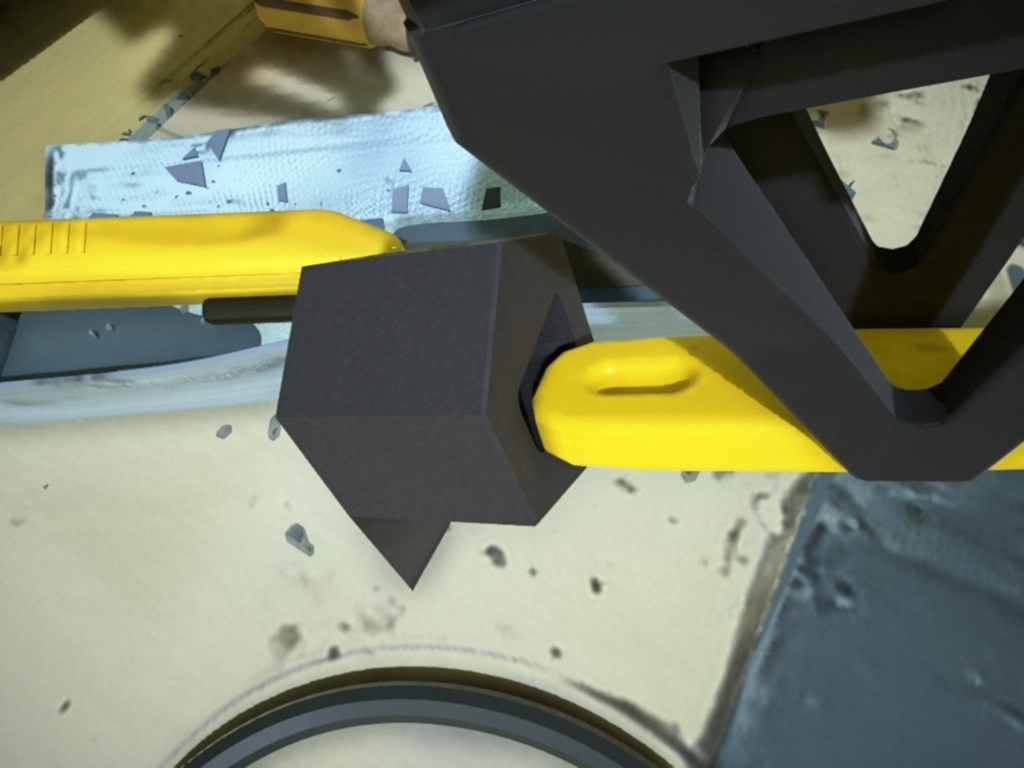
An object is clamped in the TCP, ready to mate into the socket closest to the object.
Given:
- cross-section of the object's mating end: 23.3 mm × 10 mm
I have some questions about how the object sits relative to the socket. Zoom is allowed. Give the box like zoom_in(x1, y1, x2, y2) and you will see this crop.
zoom_in(470, 250, 850, 630)
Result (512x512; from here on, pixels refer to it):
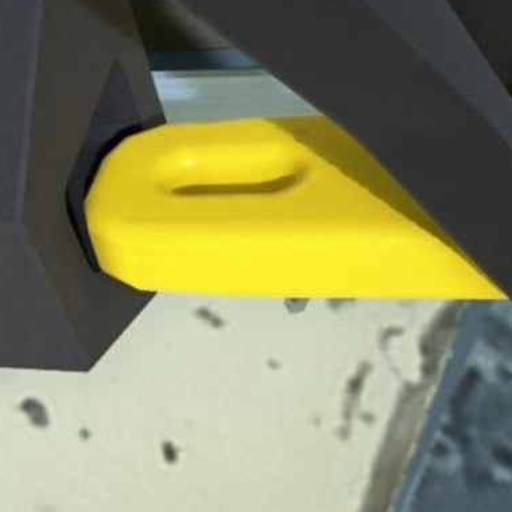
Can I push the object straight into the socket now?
Not yet. Turn the object 5° counterclockwise, as seen from its back end. Move the object 5.2 mm up in the image and 4.6 mm away from the camera. Then push it straight in.
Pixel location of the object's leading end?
(98, 204)
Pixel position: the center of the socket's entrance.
(107, 162)
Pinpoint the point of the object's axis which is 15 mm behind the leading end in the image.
(215, 202)
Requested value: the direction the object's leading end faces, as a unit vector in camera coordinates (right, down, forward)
[-0.91, 0.02, 0.41]
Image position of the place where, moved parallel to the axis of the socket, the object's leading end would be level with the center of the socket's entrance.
(95, 204)
